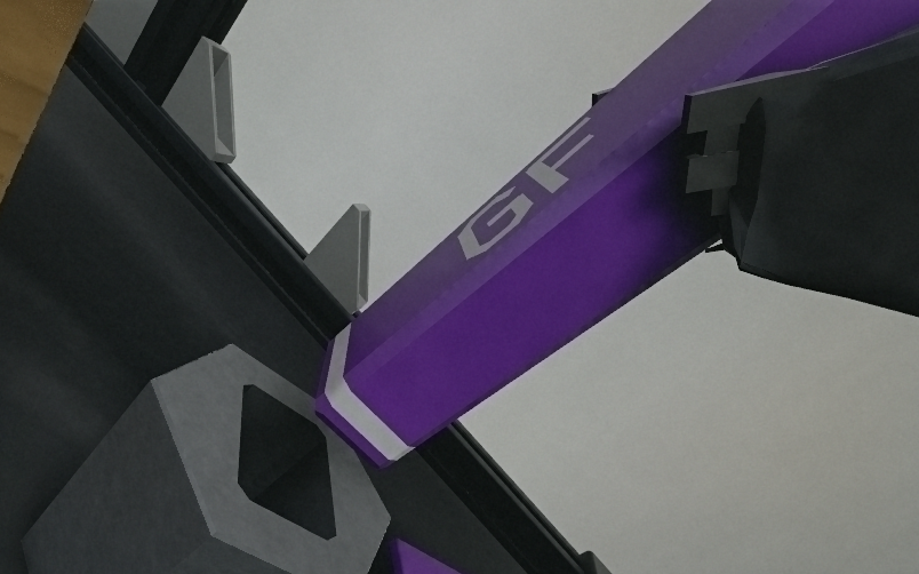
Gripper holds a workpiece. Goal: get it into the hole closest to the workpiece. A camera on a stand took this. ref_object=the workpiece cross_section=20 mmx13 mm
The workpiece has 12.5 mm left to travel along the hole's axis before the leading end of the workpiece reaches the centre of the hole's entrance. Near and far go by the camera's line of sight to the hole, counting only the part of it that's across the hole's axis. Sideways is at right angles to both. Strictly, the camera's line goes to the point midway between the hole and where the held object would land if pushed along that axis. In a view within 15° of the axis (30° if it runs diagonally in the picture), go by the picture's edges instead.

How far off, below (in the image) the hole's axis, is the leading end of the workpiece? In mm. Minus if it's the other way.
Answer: 0

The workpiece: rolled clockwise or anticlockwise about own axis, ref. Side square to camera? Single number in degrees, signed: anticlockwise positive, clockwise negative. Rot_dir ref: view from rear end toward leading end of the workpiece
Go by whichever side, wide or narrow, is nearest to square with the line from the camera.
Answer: +20

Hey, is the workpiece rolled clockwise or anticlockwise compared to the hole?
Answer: clockwise

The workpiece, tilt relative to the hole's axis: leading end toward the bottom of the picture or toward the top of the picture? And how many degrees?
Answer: up, 2 deg

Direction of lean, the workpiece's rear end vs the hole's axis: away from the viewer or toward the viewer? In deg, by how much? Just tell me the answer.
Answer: away, 1 deg

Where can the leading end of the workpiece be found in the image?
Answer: [347, 407]

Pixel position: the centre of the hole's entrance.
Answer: [287, 457]

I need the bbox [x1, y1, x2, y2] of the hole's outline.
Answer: [236, 377, 337, 546]

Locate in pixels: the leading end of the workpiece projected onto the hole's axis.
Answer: [346, 406]

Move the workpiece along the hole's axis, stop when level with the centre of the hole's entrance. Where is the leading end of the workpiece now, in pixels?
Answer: [289, 457]
